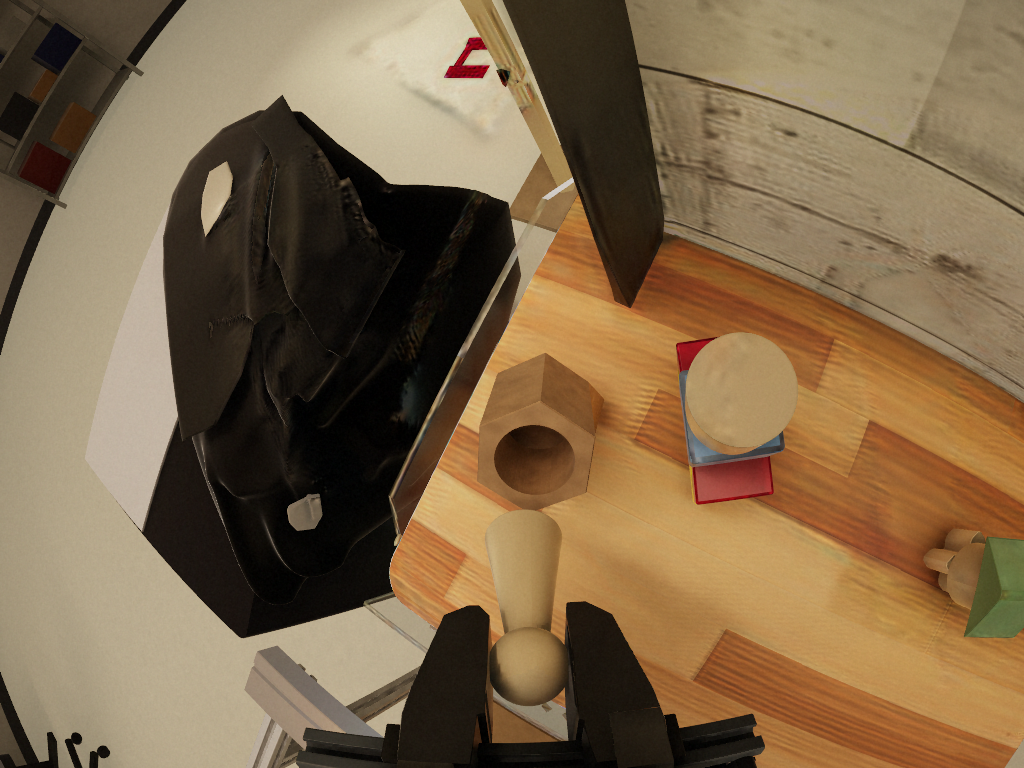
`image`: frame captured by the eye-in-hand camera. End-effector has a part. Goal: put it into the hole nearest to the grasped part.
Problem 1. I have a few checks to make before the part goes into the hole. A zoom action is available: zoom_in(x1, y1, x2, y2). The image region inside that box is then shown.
zoom_in(380, 358, 790, 768)
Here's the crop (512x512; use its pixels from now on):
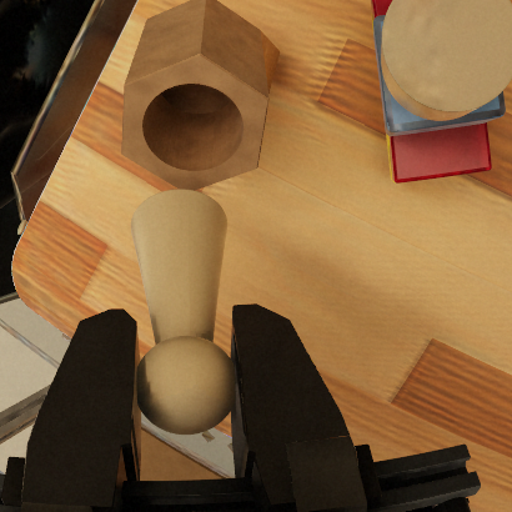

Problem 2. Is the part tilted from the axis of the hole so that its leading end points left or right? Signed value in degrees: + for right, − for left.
-6

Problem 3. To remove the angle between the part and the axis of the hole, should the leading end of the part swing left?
No

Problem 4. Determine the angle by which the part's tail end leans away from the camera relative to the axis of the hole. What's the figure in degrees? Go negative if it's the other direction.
1

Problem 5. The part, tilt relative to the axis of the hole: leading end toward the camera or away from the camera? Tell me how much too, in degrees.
Toward, 1°

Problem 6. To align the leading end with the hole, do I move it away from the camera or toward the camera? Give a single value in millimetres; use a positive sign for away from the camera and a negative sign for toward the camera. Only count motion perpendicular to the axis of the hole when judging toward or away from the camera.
-18

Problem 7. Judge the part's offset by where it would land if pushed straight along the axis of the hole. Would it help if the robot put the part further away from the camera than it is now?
No

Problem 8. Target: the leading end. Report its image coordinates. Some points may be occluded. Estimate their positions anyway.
(179, 225)

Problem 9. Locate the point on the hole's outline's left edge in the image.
(142, 123)

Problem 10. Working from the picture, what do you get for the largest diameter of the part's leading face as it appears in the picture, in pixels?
96 px

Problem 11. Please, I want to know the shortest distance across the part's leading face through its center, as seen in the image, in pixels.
72 px

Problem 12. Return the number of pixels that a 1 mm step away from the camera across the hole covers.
3.2

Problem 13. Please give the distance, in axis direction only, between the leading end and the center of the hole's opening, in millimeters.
19 mm

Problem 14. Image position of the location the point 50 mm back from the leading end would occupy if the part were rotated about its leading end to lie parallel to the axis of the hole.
(159, 384)

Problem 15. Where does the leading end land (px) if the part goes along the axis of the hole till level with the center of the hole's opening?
(184, 182)
